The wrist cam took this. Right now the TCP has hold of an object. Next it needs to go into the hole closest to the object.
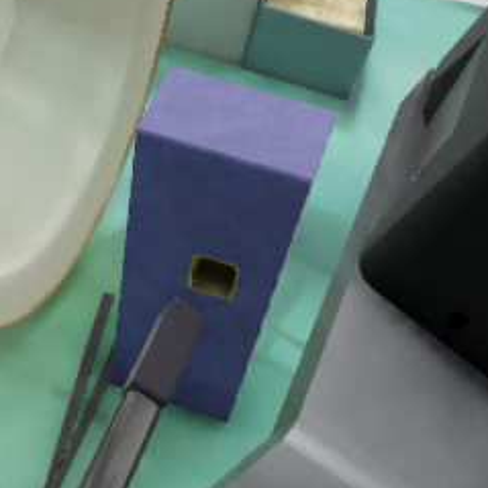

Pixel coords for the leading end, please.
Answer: [184, 314]
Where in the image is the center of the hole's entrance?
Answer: [212, 277]
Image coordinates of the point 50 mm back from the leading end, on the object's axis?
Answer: [128, 433]
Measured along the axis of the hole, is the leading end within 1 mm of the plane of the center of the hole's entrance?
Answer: No
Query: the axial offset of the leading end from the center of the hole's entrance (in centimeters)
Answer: 2.43 cm
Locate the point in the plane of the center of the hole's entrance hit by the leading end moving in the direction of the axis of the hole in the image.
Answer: [207, 263]
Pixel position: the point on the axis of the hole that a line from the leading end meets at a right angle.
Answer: [190, 328]
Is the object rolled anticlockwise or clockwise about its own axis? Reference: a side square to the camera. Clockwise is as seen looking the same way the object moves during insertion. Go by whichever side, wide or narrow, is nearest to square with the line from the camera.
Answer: Clockwise
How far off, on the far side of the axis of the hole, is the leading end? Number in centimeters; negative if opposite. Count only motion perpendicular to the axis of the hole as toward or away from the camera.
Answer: -0.38
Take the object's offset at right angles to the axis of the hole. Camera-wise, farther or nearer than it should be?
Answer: Nearer
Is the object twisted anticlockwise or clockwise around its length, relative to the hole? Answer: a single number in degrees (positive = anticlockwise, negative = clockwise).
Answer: -23
